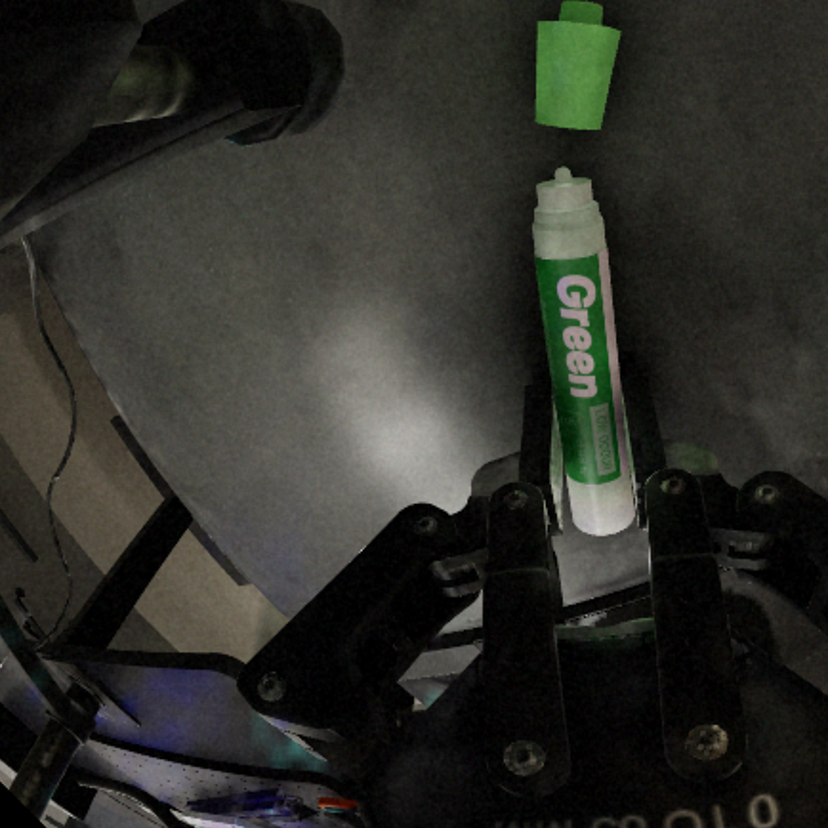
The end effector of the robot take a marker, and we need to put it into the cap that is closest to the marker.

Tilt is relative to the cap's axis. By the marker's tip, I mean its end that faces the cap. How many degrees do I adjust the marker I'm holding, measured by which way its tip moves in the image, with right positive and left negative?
12°
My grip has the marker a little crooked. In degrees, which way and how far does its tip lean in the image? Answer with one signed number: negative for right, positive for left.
12°
